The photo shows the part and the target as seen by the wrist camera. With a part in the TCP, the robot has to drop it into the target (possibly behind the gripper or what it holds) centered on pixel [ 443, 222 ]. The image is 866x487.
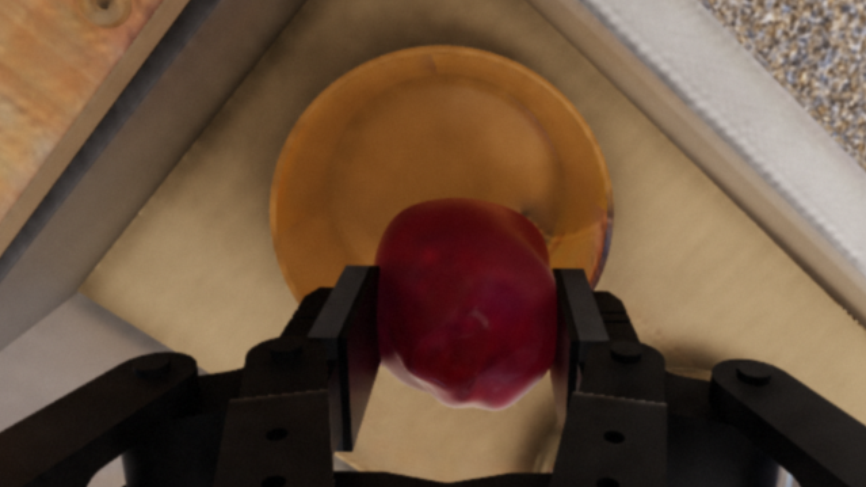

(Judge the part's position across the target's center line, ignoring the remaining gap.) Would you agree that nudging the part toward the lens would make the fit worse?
No
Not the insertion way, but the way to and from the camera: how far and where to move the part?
11.1 mm closer to the camera
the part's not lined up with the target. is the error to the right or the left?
to the right
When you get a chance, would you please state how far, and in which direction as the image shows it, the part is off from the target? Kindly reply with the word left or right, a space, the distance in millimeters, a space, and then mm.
right 4.0 mm
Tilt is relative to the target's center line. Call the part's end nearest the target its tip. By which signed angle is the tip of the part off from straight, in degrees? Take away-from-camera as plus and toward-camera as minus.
-5°
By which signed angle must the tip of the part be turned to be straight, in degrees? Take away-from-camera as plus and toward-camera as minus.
+5°
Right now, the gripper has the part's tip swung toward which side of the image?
Left
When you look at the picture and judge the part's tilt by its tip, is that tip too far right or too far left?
The tip is too far left.
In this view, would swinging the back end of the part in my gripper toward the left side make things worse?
No
